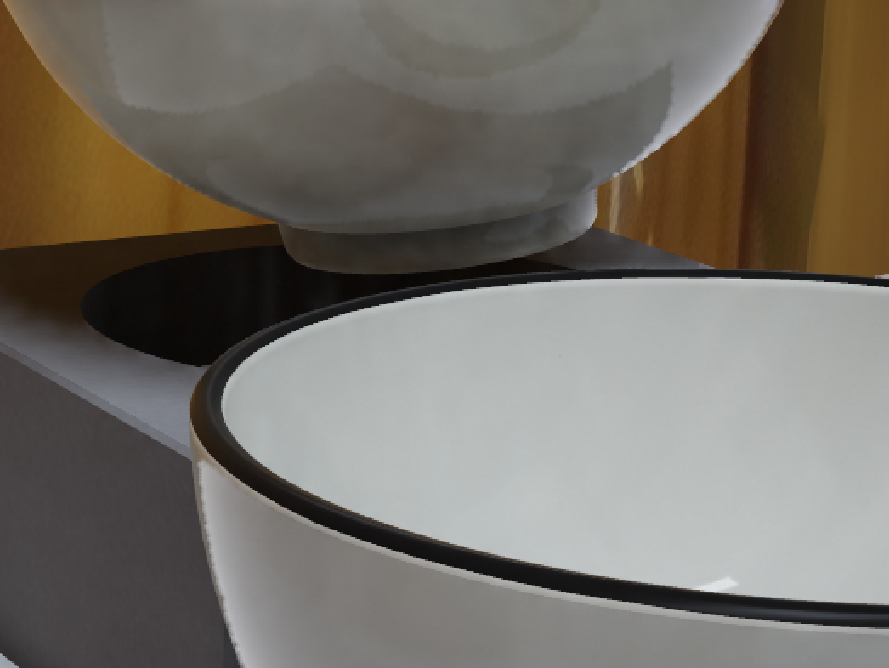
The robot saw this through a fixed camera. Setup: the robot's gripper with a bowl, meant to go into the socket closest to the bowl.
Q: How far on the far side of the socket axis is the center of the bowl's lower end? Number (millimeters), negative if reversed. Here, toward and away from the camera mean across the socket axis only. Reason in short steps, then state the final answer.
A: Lower end at (441, 236), socket at (376, 308)
Gap along the axis ≈ 11.5 mm
Pushed straight in, it lands at (438, 321)
Its miss has a component of 10.7 px nearer to the camera
Scale that way ≈ 1.81 px/mm
Offset = 10.7 / 1.81 = 5.9 mm
Answer: -5.9
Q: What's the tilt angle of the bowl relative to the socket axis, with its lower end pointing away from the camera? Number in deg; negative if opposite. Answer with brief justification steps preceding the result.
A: Lower end at (441, 236)
20 mm back along its center line: (425, 86)
If it were straight, that would be at (447, 85)
The difference has a component of 0.1 px nearer to the camera
At about 1.28 px/mm, that's 0.1 / 1.28 = 0.1 mm
Its upper end leans asin(0.1 / 20) = 0° that way
Answer: 0
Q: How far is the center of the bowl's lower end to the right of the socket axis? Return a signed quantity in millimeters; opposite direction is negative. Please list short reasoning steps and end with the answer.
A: Lower end at (441, 236), socket at (376, 308)
Gap along the axis ≈ 11.5 mm
Pushed straight in, it lands at (438, 321)
Its miss has a component of 62.6 px to the right
Scale that way ≈ 7.51 px/mm
Offset = 62.6 / 7.51 = 8.3 mm
Answer: +8.3
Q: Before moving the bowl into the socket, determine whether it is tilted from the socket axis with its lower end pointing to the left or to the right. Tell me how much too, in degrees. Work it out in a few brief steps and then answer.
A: Lower end at (441, 236)
20 mm back along its center line: (425, 86)
If it were straight, that would be at (447, 85)
The difference has a component of 22.1 px to the left
At about 7.74 px/mm, that's 22.1 / 7.74 = 2.9 mm
Its upper end leans asin(2.9 / 20) = 8° that way, so its lower end points to the right
Answer: right, 8°
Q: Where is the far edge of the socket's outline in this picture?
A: (381, 244)
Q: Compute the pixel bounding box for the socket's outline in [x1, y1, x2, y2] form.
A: [81, 244, 668, 386]
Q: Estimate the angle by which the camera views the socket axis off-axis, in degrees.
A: 76°
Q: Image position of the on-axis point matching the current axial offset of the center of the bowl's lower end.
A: (378, 225)
